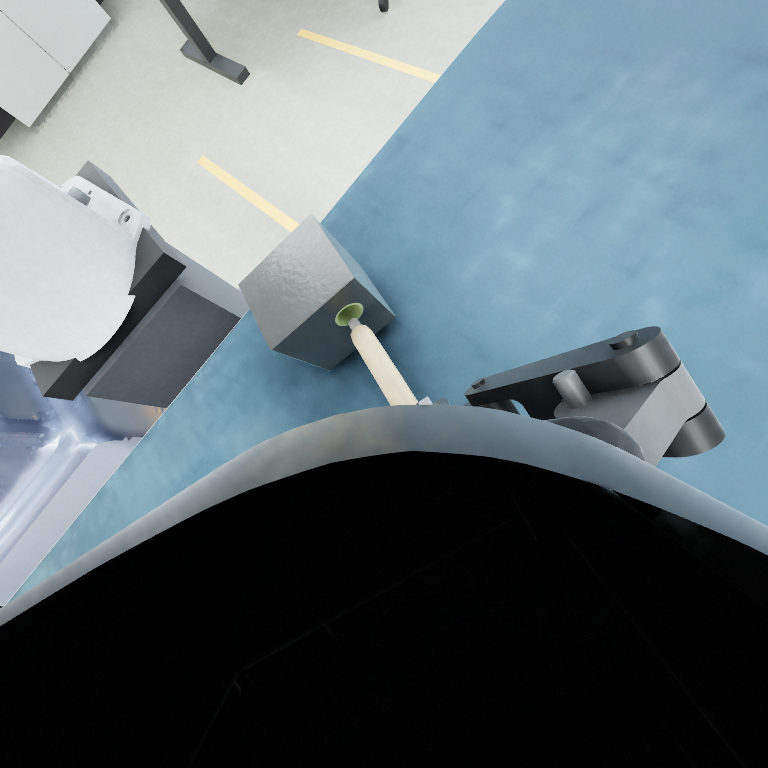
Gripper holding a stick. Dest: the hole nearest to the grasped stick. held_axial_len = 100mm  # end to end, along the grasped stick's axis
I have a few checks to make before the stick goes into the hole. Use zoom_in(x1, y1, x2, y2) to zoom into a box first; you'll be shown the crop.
zoom_in(290, 290, 400, 400)
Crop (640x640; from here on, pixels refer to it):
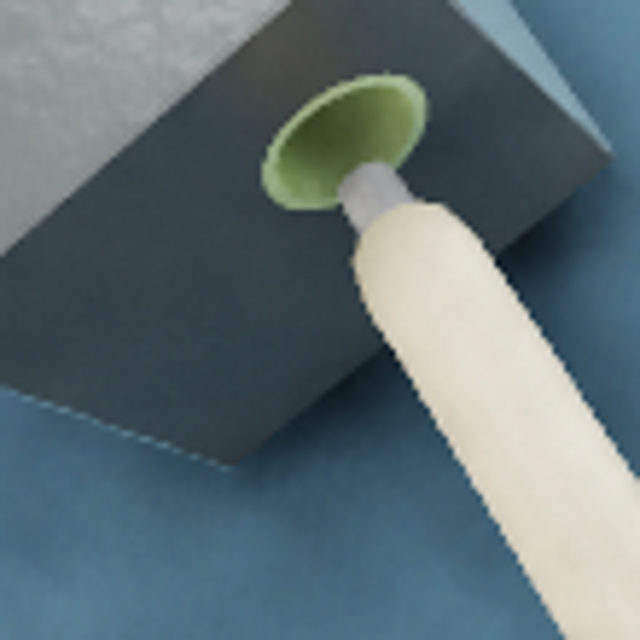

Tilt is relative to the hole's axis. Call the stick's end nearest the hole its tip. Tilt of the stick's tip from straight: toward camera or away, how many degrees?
Toward, 3°

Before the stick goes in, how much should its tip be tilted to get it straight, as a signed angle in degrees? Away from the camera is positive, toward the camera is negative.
+3°

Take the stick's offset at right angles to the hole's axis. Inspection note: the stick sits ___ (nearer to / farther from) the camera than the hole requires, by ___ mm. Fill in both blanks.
Farther from, 2 mm

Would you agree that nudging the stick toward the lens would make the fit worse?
No
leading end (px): (361, 176)
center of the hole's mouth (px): (346, 144)
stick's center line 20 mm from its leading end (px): (460, 335)
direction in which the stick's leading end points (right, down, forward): [-0.50, -0.81, 0.31]
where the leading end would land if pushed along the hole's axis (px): (348, 156)
